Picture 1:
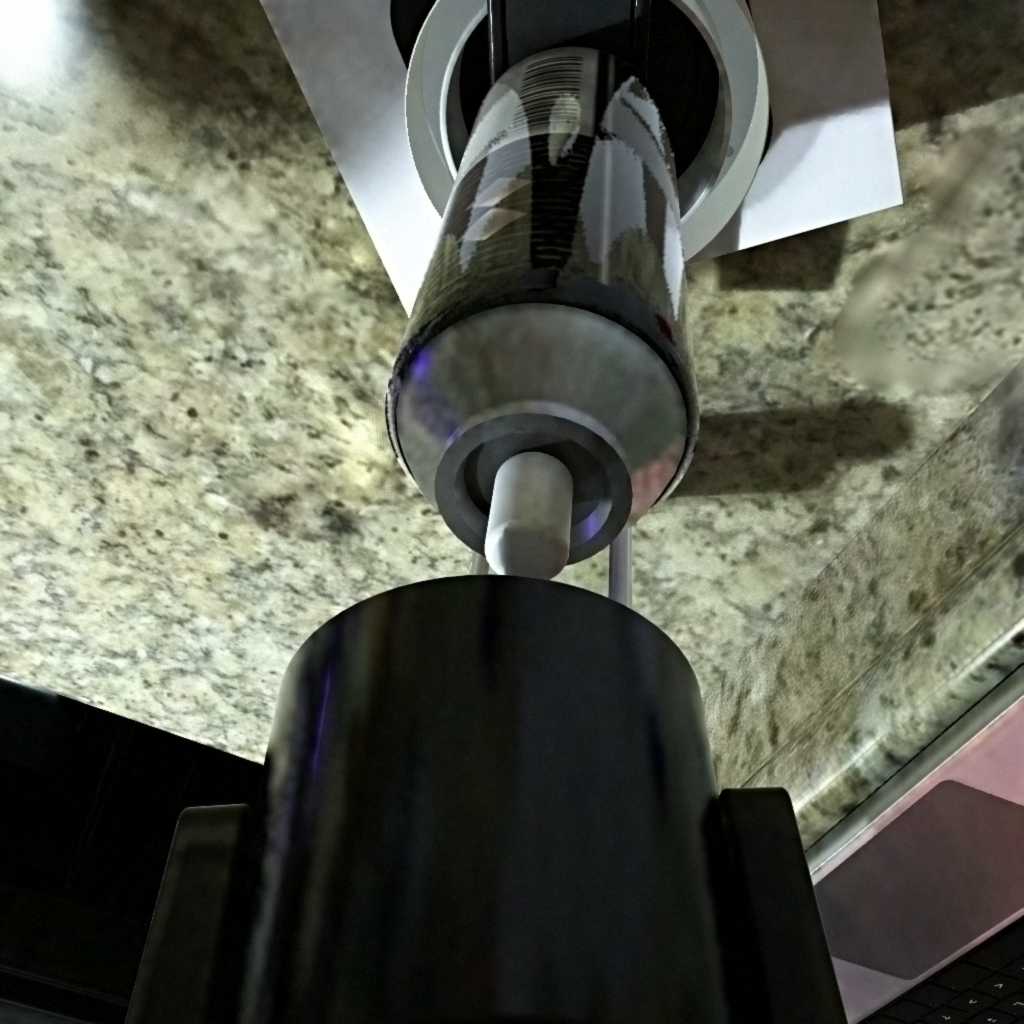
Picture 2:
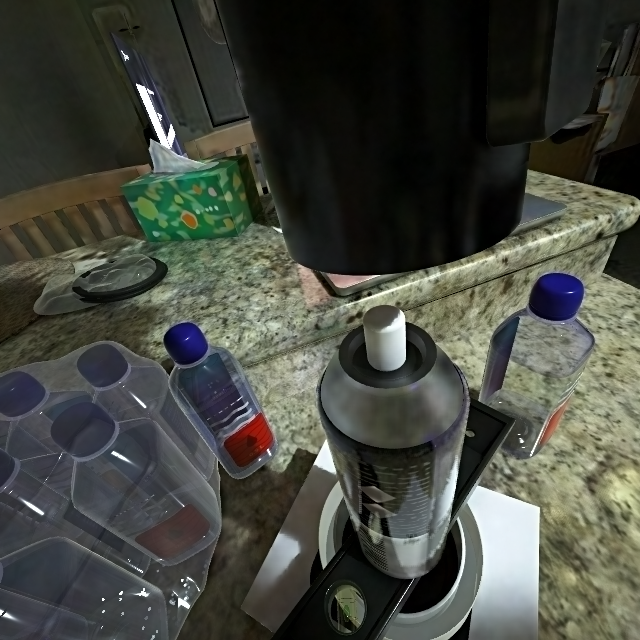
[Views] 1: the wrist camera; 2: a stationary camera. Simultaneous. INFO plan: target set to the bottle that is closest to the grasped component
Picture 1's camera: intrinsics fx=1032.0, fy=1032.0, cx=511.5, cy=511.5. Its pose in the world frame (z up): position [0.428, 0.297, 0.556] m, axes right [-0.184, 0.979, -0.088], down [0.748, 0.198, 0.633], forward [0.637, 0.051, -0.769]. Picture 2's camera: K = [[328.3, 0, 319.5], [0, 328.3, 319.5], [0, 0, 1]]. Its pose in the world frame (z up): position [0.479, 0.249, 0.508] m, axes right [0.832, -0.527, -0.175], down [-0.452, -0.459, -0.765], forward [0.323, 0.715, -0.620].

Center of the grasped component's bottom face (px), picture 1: [490, 723]
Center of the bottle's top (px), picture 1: [525, 557]
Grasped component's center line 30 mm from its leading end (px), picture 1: [487, 964]
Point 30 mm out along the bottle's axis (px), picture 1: [505, 726]
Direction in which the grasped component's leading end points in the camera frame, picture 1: [0.00, -0.66, 0.75]
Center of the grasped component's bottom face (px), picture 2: [393, 222]
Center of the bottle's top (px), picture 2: [383, 315]
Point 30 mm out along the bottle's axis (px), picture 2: [376, 214]
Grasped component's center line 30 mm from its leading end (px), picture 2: [378, 65]
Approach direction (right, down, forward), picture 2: [0.17, 0.76, 0.62]
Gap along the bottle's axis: 26.9 mm
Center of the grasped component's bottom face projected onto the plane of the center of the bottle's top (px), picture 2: [397, 312]
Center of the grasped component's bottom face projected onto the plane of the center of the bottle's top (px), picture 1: [510, 574]

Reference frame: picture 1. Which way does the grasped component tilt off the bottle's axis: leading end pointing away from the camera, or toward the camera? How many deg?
Toward, 1.2 degrees

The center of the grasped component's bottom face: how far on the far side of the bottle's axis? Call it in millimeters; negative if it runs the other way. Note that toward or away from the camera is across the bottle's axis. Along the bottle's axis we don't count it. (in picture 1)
3.5

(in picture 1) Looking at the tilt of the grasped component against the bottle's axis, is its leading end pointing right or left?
Left

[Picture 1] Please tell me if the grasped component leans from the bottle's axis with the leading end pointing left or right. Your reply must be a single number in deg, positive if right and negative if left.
-5.4
